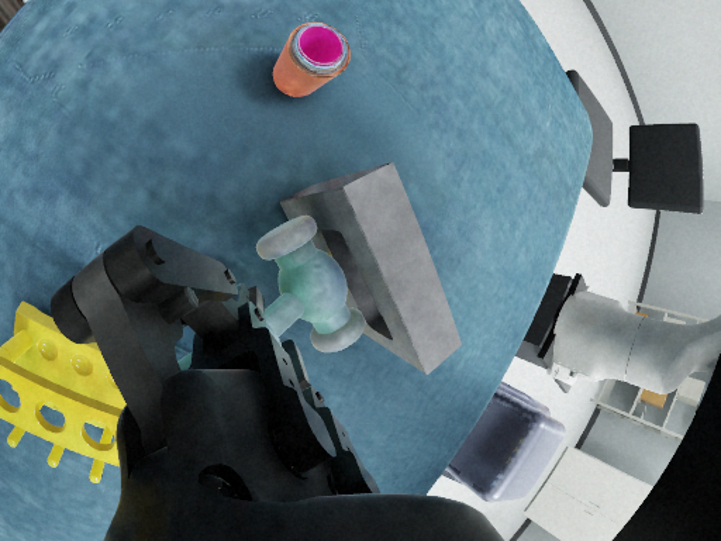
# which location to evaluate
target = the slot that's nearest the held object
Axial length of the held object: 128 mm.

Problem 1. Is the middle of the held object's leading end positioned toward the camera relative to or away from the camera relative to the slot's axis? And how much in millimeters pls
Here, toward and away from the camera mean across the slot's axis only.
Unclear from this view: somewhere between 8.0 mm toward and 5.0 mm away. A closer look or another angle would help.
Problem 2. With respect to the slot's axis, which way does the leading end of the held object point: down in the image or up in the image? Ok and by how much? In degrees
Up, 8.6°
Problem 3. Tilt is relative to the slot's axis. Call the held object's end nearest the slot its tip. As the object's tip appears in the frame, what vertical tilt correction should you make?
Tip tilted down
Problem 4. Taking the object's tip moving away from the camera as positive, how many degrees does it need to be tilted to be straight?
-23.1°
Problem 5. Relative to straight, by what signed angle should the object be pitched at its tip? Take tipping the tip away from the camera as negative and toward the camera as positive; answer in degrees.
+23.1°
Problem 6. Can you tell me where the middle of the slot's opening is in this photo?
(357, 286)
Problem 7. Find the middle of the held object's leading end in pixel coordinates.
(332, 268)
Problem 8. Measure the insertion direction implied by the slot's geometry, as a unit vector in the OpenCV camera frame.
[0.79, -0.52, 0.33]
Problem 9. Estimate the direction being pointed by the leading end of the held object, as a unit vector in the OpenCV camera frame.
[0.53, -0.53, 0.66]
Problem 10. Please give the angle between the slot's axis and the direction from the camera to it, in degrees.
73.0°
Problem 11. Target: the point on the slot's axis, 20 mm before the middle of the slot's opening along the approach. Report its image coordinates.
(329, 304)
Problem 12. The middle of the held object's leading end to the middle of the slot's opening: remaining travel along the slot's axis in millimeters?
6.6 mm
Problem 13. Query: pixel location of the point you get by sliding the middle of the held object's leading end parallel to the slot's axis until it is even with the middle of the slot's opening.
(341, 262)
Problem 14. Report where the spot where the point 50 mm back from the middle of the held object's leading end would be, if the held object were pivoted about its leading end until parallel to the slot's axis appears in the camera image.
(259, 314)
